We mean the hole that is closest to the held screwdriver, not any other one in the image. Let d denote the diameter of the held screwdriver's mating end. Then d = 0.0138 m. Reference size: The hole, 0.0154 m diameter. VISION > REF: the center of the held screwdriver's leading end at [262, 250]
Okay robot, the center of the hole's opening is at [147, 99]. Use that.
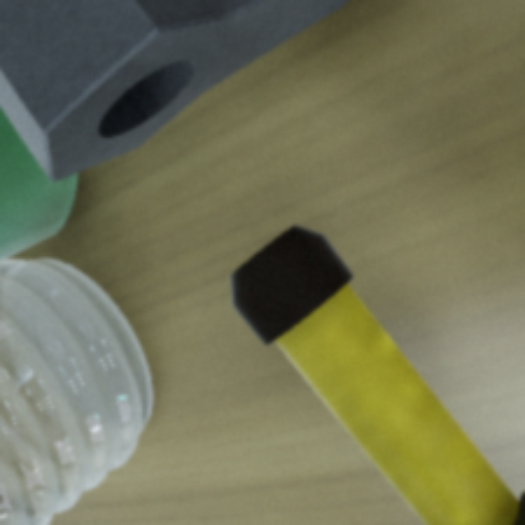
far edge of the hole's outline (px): [157, 113]
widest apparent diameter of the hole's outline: 119 px
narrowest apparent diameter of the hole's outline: 36 px
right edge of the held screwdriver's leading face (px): [301, 220]
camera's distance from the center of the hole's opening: 9.5 cm
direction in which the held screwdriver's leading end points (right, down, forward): [-0.62, -0.78, 0.03]
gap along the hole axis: 25.0 mm
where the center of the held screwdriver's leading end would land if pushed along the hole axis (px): [141, 91]

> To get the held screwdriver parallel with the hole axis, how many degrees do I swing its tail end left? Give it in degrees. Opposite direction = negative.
+0.5

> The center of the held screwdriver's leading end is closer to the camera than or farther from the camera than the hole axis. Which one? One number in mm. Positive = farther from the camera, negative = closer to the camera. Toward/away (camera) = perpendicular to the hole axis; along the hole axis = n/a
-4.0

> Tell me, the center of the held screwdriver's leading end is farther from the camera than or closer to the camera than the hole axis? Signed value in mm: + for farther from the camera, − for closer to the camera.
-4.0
